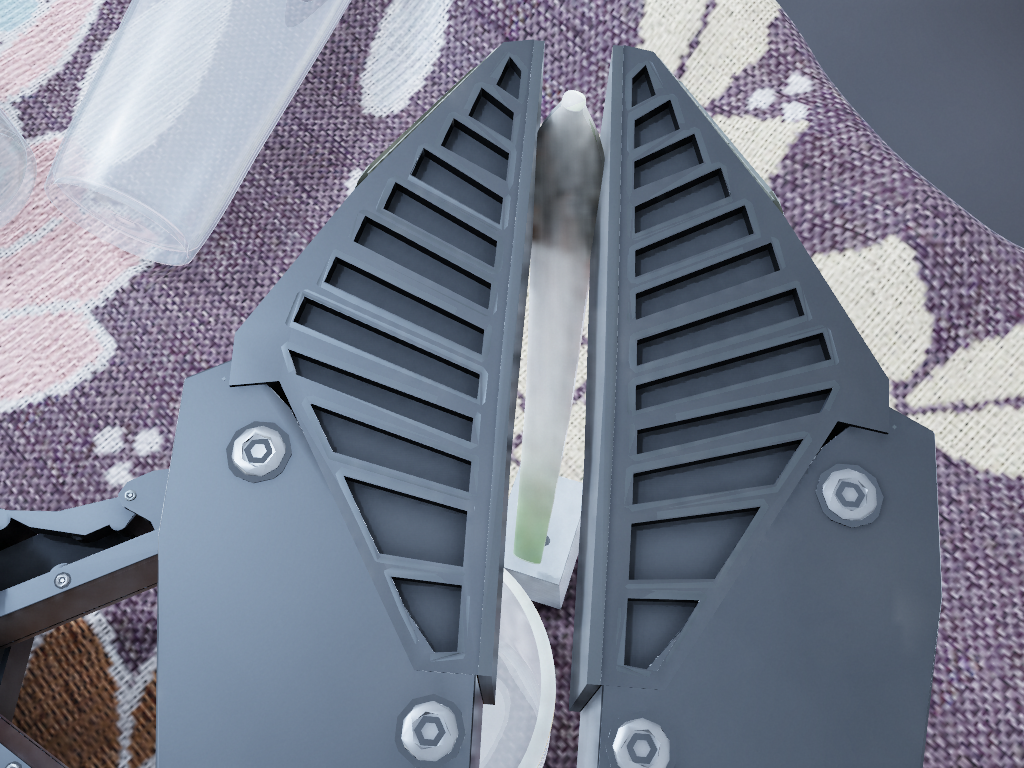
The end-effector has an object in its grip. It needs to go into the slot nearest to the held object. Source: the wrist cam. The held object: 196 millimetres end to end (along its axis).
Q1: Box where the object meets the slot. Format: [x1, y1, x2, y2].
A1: [480, 510, 600, 630]
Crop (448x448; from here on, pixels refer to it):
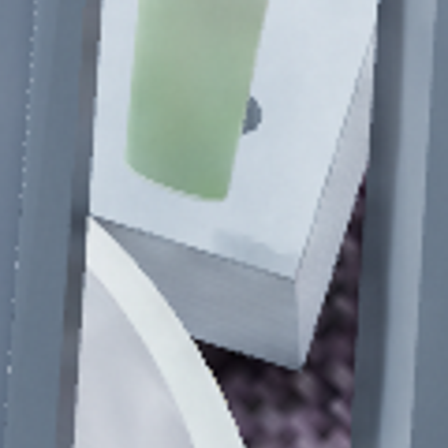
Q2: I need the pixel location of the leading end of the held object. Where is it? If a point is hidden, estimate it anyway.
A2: (175, 178)
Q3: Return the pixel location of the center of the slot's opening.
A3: (197, 100)
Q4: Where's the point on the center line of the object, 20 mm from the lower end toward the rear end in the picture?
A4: (182, 113)
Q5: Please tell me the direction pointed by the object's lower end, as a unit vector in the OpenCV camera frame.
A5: [-0.01, 0.40, 0.92]
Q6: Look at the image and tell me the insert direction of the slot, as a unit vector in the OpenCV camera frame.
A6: [0.06, 0.40, 0.91]
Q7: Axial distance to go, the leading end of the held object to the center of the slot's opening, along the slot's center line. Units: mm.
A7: Unclear when looking along the axis: about 0 to 30 mm. A look from the side would help.
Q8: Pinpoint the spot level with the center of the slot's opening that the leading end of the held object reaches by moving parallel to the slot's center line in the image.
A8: (182, 215)
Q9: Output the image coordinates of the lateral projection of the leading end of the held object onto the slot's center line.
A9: (191, 60)
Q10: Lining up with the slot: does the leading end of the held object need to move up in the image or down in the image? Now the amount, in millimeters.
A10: 9.3 mm up
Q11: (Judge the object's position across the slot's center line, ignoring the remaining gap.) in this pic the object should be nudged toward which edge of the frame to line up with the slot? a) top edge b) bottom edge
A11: a
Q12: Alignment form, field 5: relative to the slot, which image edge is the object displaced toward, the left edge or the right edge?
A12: Left edge
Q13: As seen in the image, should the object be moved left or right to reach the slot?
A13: Right
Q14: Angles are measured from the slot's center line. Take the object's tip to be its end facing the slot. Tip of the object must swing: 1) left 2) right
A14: 2
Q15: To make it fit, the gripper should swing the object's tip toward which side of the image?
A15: Right
